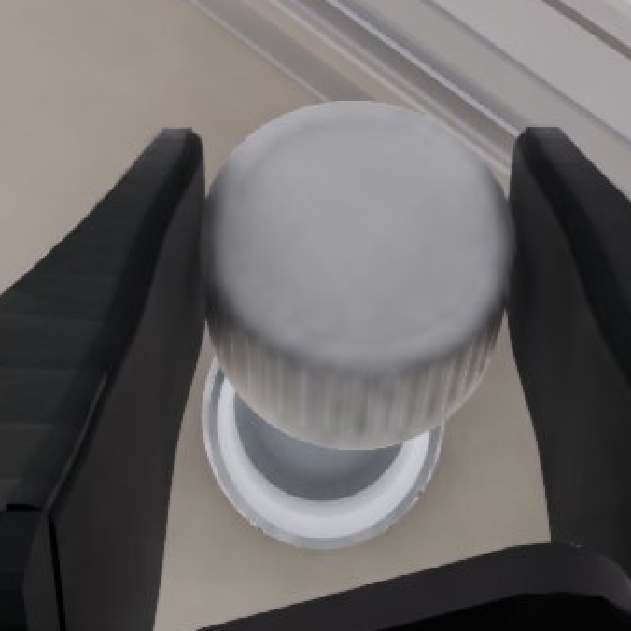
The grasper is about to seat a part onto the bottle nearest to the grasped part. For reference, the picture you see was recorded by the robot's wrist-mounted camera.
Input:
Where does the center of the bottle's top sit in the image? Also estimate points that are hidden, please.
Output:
(324, 414)
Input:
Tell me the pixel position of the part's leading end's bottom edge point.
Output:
(356, 453)
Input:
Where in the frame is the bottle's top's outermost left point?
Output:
(207, 415)
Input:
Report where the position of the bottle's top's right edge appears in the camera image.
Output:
(440, 414)
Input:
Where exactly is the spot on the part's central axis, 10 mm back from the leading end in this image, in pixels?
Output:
(355, 258)
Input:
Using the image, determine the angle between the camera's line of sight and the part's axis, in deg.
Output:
29
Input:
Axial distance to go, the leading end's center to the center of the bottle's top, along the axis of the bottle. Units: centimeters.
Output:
Unclear from nearly end-on: probably 0.80 to 2.40 cm. A side view would help.
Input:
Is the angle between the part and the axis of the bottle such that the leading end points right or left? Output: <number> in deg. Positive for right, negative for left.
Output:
-1
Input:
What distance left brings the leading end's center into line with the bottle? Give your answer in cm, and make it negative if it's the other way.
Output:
0.33
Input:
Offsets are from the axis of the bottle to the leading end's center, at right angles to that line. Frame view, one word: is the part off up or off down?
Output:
up
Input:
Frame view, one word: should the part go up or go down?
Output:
down
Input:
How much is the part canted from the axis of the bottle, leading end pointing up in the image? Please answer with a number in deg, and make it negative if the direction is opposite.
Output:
-26
